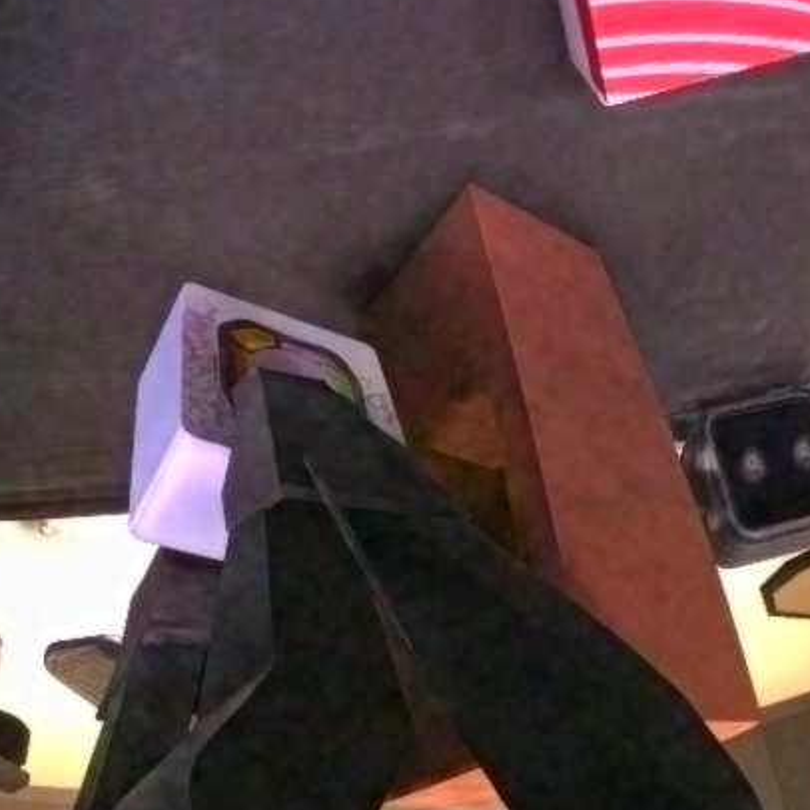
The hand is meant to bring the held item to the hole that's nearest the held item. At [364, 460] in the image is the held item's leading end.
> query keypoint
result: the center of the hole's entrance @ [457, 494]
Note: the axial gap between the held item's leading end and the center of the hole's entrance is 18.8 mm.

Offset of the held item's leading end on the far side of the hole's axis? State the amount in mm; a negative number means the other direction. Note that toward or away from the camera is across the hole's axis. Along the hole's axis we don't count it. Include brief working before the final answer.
Leading end at [364, 460], hole at [457, 494]
Gap along the axis ≈ 18.8 mm
Pushed straight in, it lands at [453, 489]
Its miss has a component of 5.5 px to the far side
Scale that way ≈ 3.06 px/mm
Offset = 5.5 / 3.06 = 1.8 mm
Answer: 1.8

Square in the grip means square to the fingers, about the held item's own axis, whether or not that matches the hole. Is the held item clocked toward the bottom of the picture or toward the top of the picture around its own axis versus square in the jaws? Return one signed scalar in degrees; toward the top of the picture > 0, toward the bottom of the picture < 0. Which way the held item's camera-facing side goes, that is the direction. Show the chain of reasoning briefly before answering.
Across its leading end, its midline runs from [335, 503] to [396, 414]
Square in the fingers, that would run from [334, 498] to [397, 418]
So it's rolled about 6° toward the top of the picture
Answer: 6

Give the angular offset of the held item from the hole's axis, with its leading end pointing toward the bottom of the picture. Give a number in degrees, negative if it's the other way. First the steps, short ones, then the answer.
Leading end at [364, 460]
30 mm back along its center line: [198, 412]
If it were straight, that would be at [201, 403]
The difference has a component of 9.6 px toward the bottom of the picture
At about 6.36 px/mm, that's 9.6 / 6.36 = 1.5 mm
Its tail end leans asin(1.5 / 30) = 3° that way, so its leading end points toward the top of the picture
Answer: -3

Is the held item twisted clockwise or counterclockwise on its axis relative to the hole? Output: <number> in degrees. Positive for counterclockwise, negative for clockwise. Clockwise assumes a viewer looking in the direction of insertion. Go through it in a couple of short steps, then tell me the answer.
Across its leading end, its midline runs from [335, 503] to [396, 414]
Matched to the hole, that would run from [333, 493] to [398, 424]
So it's rolled about 12° counterclockwise
Answer: 12

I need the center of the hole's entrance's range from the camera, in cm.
14.4 cm

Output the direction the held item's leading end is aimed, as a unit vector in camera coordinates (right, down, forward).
[0.88, 0.34, 0.32]

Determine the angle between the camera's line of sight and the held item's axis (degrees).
63 degrees
